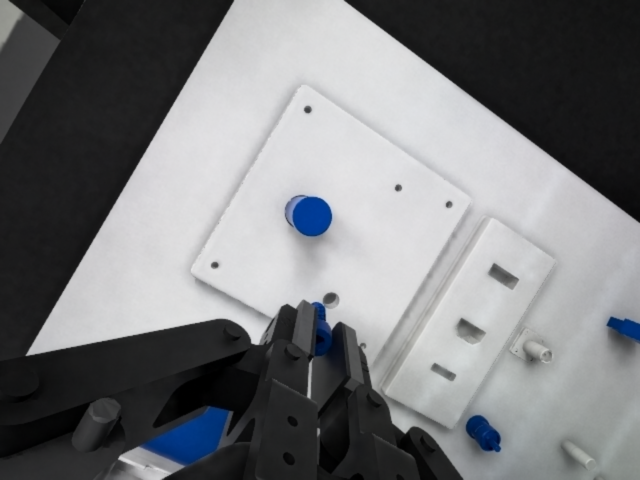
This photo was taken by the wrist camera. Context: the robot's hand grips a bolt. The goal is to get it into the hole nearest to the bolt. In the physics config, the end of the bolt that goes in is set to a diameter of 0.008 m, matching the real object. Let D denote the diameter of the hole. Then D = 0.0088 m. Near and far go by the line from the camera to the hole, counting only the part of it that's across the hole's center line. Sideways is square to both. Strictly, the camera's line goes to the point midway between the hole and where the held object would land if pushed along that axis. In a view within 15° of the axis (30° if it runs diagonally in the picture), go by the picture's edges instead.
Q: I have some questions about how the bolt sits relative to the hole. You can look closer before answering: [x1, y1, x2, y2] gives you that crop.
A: [260, 270, 360, 370]
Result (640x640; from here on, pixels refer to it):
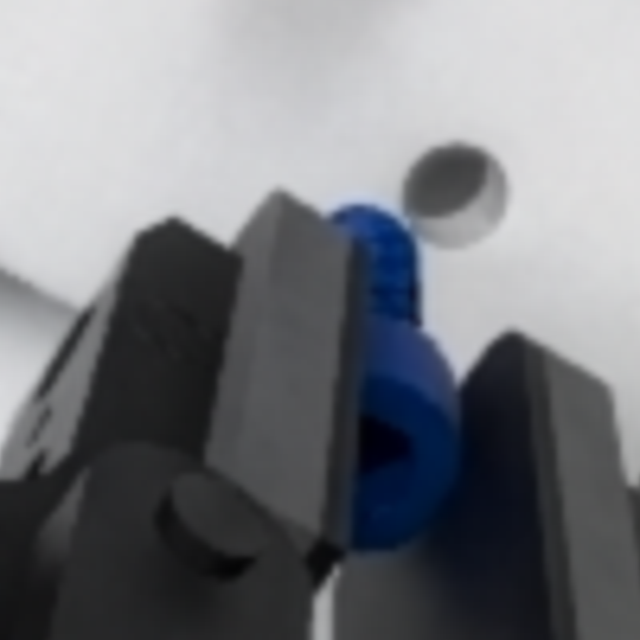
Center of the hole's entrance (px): (455, 197)
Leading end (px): (362, 254)
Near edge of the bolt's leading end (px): (335, 208)
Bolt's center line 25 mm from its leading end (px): (358, 438)
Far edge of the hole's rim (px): (480, 242)
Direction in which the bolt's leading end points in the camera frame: [0.00, -0.27, 0.96]
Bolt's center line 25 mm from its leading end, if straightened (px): (420, 376)
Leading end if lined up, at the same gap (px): (517, 291)
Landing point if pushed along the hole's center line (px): (320, 164)
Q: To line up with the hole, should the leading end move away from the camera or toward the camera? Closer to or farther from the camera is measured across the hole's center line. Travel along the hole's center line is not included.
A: Away
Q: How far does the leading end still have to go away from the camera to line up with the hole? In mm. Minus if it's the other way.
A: 8.4
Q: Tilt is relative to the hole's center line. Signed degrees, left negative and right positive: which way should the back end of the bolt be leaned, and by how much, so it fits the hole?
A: +12°
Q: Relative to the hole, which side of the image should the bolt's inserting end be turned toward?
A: Left
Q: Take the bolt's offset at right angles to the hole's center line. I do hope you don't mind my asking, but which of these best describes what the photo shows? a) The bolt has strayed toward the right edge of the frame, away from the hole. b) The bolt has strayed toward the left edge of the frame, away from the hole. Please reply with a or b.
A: b
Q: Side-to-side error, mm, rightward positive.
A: -8.4 mm
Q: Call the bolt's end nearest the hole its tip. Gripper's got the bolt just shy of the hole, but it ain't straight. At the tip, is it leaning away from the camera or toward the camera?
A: Toward
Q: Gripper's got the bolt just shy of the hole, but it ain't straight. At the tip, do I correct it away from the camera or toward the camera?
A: Away
